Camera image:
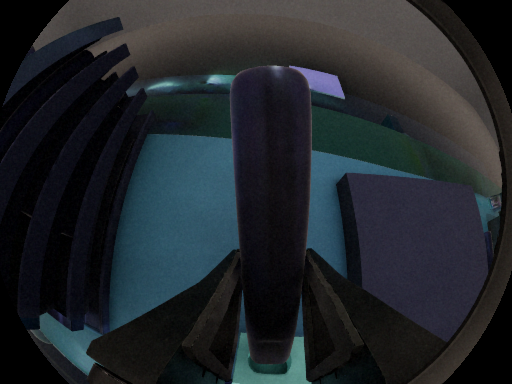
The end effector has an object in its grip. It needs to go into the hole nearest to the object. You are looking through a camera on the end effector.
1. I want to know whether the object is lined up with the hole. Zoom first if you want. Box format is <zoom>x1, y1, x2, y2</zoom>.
<zoom>190, 154, 420, 384</zoom>
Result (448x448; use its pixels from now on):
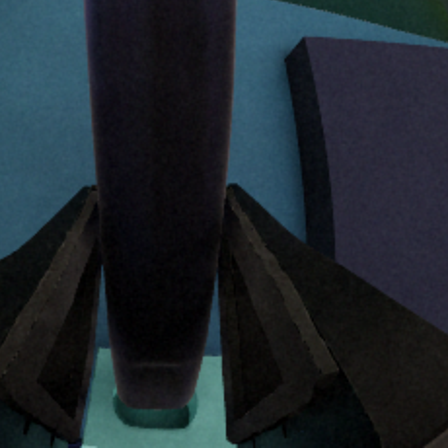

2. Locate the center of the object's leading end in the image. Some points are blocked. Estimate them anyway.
(156,382)

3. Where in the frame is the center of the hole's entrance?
(155,399)

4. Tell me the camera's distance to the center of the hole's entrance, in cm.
17.6 cm

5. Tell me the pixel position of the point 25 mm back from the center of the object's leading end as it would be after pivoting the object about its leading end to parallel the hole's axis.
(167,350)

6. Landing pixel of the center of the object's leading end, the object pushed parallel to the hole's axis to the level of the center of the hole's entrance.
(151,395)

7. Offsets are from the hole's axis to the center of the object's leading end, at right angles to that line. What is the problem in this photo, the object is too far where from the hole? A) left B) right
A

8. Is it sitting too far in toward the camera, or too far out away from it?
Too far out away from it

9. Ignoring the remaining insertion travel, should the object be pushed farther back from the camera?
No.

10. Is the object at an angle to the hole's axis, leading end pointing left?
no

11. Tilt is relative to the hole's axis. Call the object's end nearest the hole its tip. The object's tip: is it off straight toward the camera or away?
Away, by 9°.
